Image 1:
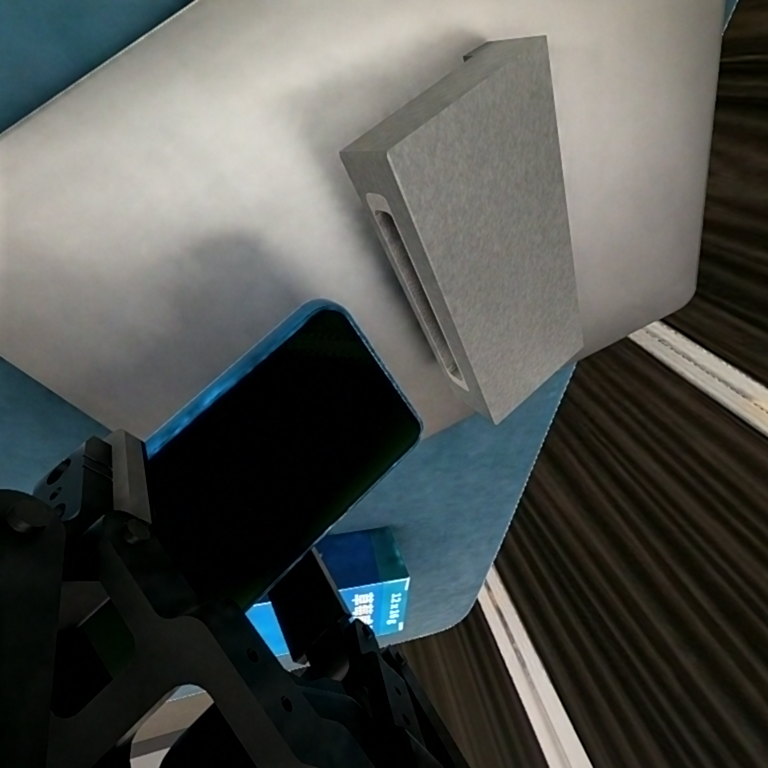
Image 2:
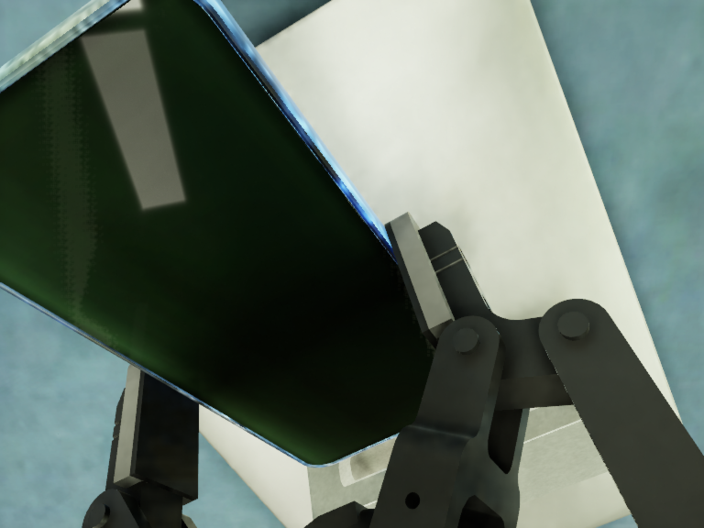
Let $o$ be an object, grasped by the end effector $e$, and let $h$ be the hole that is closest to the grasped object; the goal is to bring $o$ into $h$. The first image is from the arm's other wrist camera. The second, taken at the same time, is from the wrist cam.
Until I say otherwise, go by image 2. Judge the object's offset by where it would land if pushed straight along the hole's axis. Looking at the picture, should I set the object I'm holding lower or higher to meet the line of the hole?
higher
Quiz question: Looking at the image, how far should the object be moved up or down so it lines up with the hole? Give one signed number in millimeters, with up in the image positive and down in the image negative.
+6 mm
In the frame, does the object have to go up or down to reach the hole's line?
It has to go up in the frame.
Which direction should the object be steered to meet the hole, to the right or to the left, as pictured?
It should be steered to the right.
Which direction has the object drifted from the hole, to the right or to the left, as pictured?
It has drifted to the left.
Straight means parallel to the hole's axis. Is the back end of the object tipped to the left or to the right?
left
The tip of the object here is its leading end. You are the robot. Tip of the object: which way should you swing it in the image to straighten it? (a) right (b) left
b
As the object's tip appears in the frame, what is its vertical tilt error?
Tip tilted up
